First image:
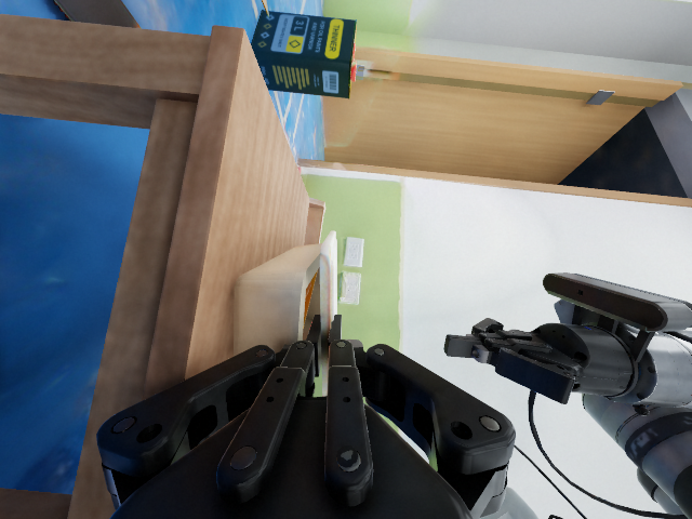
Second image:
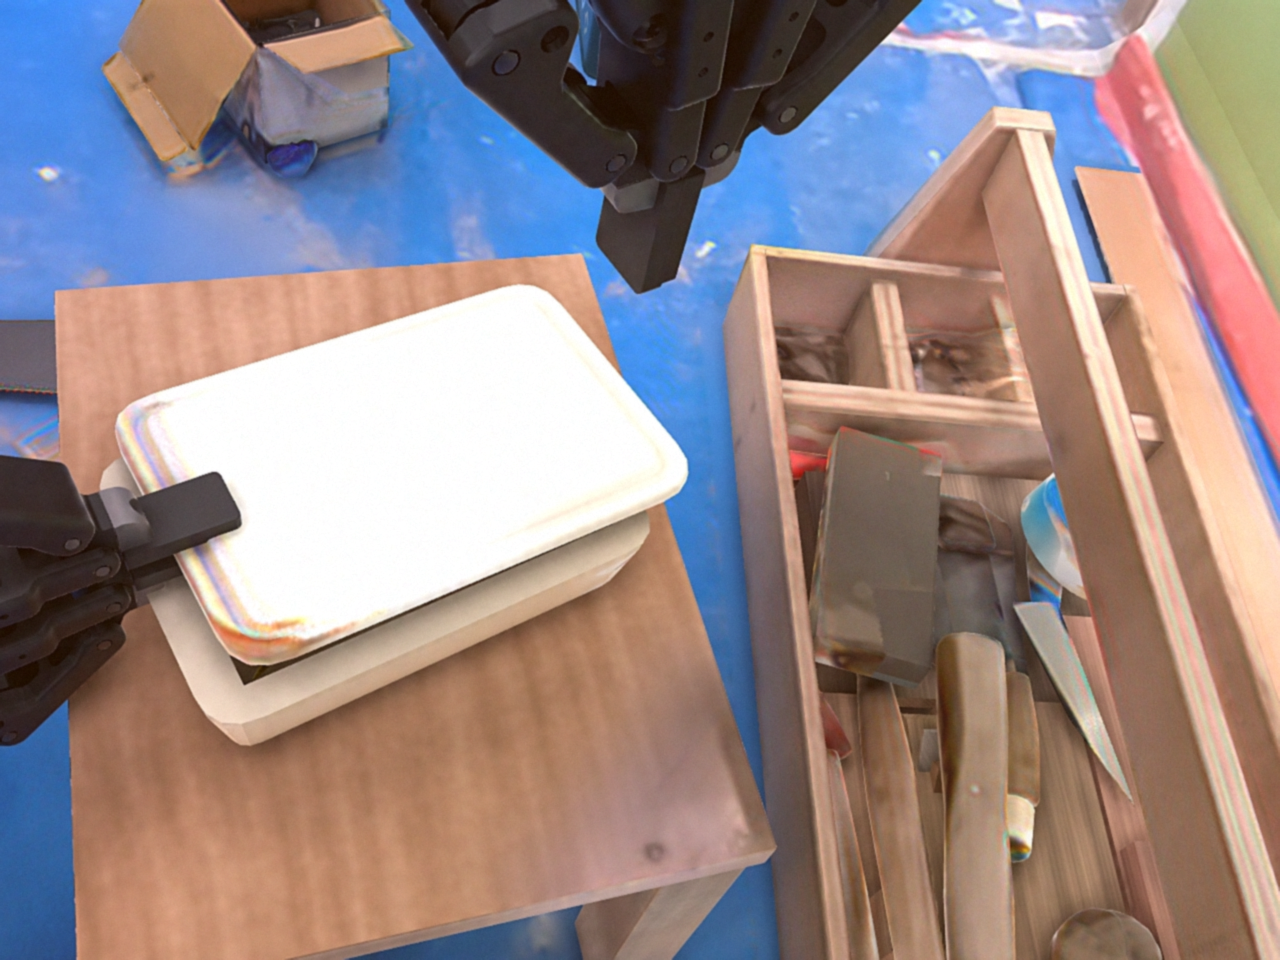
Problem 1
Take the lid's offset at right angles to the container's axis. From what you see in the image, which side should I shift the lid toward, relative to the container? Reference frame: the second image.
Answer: The left

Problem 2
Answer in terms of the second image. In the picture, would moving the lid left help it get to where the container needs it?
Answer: Yes

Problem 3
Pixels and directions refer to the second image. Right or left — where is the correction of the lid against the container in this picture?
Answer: Left

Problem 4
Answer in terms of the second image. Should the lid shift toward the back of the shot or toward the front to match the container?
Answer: Toward the front

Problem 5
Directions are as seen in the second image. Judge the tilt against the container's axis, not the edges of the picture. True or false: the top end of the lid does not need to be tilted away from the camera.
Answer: True

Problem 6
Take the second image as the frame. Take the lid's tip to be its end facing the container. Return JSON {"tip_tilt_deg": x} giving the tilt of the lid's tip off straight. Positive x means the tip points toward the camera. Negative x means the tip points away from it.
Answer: {"tip_tilt_deg": 6}

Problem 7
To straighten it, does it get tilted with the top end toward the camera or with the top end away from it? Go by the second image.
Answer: Top toward
